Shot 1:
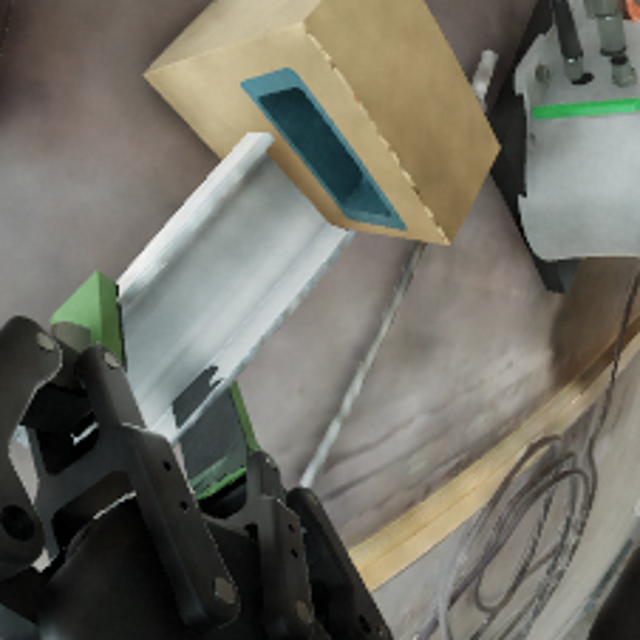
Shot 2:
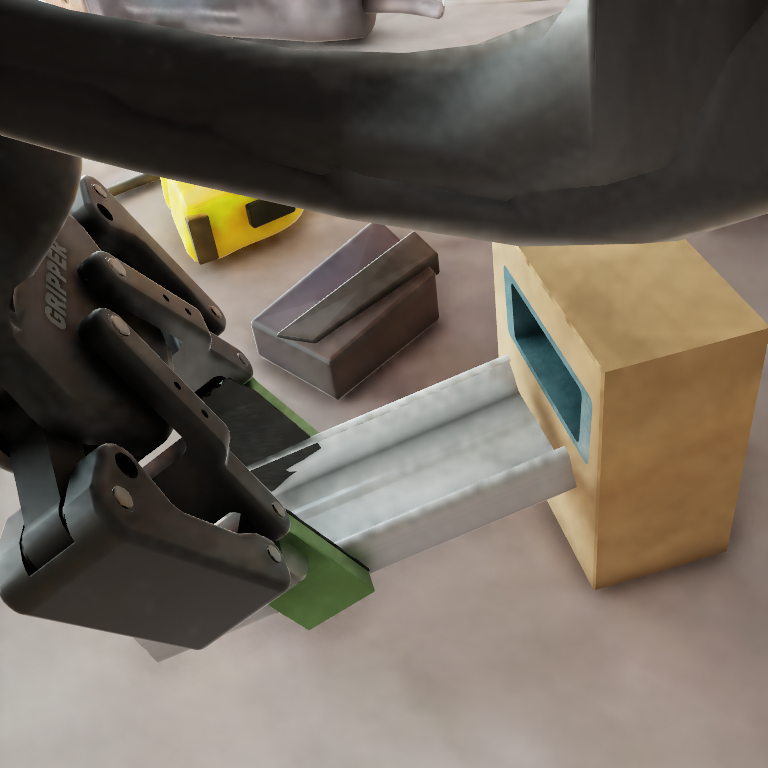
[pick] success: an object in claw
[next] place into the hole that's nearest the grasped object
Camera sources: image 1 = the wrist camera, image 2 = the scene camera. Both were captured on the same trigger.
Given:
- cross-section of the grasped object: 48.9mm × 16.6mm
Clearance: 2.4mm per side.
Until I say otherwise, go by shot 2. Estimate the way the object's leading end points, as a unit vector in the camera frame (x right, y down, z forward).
[0.92, -0.39, -0.01]
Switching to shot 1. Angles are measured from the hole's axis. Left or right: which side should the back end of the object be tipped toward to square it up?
Right
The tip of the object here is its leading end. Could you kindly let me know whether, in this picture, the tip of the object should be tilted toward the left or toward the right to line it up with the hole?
The tip should be tilted toward the left.
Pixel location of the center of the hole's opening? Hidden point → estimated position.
[326, 156]
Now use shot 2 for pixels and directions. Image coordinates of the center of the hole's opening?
[544, 360]
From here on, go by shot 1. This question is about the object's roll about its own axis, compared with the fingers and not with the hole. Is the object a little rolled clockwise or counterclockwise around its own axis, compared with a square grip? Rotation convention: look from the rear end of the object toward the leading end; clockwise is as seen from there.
counterclockwise
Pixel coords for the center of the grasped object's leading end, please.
[303, 183]
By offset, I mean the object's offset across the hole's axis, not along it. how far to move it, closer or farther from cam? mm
closer, 16.6 mm
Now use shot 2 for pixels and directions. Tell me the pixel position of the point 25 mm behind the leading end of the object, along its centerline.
[462, 451]
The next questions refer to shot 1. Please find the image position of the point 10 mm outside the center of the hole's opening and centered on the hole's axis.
[309, 180]
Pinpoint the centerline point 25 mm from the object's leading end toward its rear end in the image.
[253, 241]
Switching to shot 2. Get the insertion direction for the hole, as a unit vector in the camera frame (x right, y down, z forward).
[0.96, -0.25, 0.10]
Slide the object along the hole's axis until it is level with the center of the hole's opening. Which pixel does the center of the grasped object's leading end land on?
[555, 414]
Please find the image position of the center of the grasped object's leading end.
[540, 418]
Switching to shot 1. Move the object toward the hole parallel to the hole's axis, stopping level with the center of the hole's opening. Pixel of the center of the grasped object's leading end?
[310, 174]
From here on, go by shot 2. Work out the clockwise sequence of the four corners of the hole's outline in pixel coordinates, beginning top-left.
[511, 281], [581, 391], [580, 448], [513, 335]
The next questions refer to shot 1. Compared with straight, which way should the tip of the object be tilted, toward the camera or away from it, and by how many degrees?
Away from the camera, 9°
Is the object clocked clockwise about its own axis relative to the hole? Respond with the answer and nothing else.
no
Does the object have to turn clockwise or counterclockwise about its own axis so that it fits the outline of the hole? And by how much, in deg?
3° clockwise
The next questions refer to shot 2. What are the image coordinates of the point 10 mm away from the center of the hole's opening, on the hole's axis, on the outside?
[511, 369]
